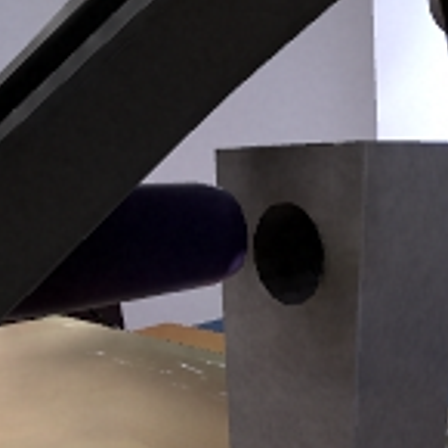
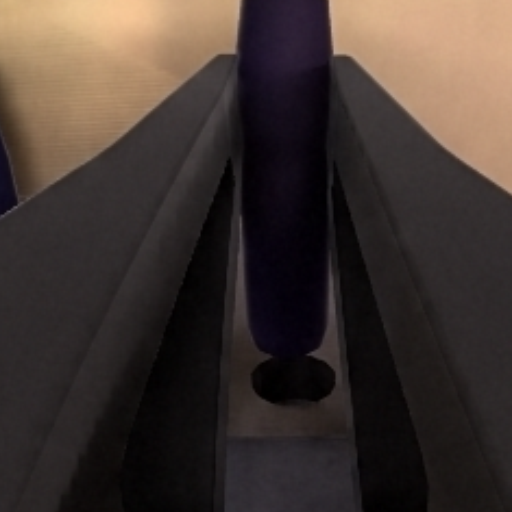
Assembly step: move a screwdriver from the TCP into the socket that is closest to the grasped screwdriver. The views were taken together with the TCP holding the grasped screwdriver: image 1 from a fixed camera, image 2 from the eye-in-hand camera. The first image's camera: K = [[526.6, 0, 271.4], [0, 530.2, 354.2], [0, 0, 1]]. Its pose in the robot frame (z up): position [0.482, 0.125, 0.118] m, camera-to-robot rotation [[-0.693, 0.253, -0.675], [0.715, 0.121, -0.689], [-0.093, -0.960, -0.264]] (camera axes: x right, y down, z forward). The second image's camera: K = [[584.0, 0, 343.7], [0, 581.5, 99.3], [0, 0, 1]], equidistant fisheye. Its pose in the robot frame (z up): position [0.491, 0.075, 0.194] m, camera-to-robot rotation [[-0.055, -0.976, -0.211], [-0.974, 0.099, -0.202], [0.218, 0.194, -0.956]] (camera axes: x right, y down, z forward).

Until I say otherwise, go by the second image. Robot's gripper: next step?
Move the screwdriver 5 mm to the far side. Then push it straight in.
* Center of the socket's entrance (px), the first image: (286, 255)
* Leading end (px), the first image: (227, 232)
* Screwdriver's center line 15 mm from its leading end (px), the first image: (124, 246)
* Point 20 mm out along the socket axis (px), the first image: (172, 275)
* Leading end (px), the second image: (288, 342)
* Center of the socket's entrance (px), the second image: (293, 378)
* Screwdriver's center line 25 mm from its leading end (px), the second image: (285, 200)
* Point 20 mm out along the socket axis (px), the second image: (290, 284)
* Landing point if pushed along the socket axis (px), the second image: (290, 394)
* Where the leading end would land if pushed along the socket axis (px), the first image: (288, 224)
